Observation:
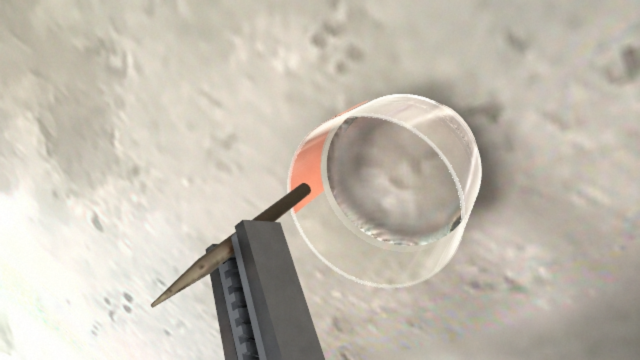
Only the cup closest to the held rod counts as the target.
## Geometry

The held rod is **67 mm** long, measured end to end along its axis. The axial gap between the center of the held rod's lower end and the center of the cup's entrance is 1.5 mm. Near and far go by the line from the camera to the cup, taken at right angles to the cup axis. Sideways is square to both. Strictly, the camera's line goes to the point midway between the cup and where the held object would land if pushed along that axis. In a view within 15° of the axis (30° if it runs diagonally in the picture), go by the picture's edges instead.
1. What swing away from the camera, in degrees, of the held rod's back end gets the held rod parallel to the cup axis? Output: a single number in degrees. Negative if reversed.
0
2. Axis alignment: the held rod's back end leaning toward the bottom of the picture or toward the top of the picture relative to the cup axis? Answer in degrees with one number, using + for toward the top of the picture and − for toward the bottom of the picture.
-1
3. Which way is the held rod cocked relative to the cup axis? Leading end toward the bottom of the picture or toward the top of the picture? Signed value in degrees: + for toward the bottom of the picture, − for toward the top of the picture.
-1
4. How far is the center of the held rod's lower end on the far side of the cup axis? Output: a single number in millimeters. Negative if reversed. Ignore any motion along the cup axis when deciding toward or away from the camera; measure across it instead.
12.8
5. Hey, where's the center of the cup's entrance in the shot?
(367, 206)
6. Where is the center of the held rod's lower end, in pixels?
(305, 188)
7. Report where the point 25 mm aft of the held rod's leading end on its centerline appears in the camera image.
(263, 220)
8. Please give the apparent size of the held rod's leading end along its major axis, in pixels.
13 px
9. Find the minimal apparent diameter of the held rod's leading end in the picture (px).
11 px
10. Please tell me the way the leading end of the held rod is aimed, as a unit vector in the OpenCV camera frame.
[0.44, -0.34, 0.83]
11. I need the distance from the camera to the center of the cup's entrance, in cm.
14.2 cm
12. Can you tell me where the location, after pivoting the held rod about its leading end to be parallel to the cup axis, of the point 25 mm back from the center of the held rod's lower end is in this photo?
(263, 219)
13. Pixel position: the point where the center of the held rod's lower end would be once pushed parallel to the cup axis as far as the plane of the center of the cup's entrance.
(307, 187)
